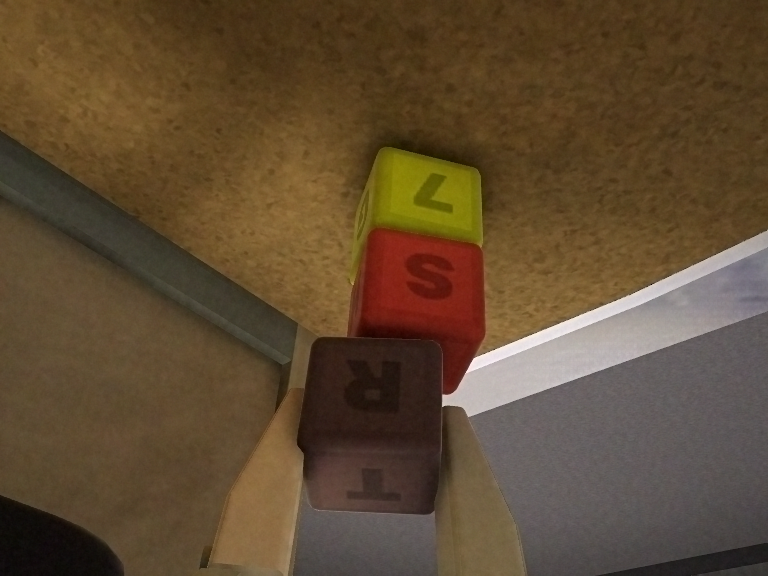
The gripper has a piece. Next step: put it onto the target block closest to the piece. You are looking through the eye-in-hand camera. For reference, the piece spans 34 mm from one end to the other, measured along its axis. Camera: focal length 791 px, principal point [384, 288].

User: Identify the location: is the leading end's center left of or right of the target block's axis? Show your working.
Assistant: Leading end at [378, 372], target block at [411, 362]
Gap along the axis ≈ 4.1 mm
Pushed straight on, it lands at [379, 359]
Its miss has a component of 32.4 px left
Scale that way ≈ 3.6 px/mm
Offset = 32.4 / 3.6 = 9.0 mm
=> Left
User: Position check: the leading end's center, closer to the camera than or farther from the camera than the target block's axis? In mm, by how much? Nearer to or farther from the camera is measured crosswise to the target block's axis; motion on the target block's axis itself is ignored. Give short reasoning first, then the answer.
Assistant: Leading end at [378, 372], target block at [411, 362]
Gap along the axis ≈ 4.1 mm
Pushed straight on, it lands at [379, 359]
Its miss has a component of 0.7 px closer to the camera
Scale that way ≈ 1.95 px/mm
Offset = 0.7 / 1.95 = 0.4 mm
=> Closer, 0.4 mm
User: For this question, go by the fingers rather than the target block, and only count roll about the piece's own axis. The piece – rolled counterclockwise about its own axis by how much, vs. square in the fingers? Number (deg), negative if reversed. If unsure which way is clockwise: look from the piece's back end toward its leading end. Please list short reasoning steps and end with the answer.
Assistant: Across its leading end, its midline runs from [318, 370] to [438, 374]
Square in the fingers, that would run from [318, 365] to [437, 379]
So it's rolled about 8° counterclockwise
=> 8
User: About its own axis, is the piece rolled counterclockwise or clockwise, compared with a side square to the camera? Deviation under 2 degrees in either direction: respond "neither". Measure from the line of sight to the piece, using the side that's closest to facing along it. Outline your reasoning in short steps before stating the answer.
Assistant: Across its leading end, its midline runs from [318, 370] to [438, 374]
Square to the camera, that would run from [318, 367] to [438, 377]
So it's rolled about 4° counterclockwise
=> Counterclockwise
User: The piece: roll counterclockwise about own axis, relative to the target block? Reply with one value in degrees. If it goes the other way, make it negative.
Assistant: 13
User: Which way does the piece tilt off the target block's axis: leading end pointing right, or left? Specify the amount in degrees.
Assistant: Right, 1 degree
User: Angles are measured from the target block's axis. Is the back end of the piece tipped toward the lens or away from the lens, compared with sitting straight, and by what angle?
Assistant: Toward the lens, 5°
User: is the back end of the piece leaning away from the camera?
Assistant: no
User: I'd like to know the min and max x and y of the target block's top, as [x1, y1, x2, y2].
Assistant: [345, 320, 484, 398]
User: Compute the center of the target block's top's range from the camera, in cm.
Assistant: 22.1 cm
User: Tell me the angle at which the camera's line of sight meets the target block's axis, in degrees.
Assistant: 57 degrees
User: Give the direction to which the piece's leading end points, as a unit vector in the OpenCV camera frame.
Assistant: [0.06, -0.73, 0.68]
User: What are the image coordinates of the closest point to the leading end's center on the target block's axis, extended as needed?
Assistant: [411, 374]
